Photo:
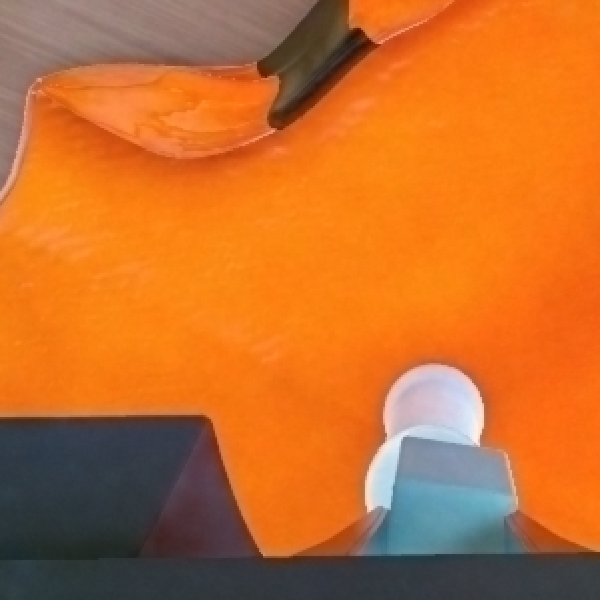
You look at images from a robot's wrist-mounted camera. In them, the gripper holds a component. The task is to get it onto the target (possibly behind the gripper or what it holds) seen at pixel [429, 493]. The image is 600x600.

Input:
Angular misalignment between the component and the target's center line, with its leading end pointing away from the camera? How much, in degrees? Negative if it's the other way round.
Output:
1
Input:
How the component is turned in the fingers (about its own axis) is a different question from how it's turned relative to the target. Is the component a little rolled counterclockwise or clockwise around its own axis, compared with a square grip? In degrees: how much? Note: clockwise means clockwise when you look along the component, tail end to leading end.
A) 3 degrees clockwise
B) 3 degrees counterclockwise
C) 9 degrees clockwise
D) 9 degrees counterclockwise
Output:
C
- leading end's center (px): (447, 494)
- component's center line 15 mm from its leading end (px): (447, 529)
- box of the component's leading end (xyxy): [386, 433, 507, 557]
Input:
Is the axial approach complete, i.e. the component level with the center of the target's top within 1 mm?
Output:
yes
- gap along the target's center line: 0.5 mm
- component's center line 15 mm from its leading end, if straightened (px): (447, 530)
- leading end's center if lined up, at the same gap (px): (429, 494)
